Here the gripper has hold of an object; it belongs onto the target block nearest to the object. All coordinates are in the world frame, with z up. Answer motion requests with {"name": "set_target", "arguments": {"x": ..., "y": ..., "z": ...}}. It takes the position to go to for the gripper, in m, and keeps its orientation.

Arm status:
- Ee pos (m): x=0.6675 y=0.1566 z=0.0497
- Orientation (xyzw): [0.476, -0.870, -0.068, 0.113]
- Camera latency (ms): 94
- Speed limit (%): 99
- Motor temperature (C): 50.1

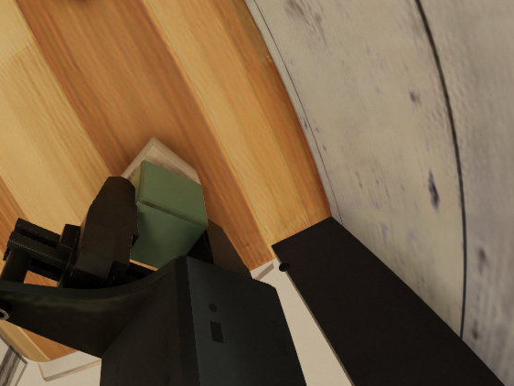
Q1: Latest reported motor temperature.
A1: 50.1 C
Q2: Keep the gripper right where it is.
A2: {"name": "set_target", "arguments": {"x": 0.6675, "y": 0.1566, "z": 0.0497}}
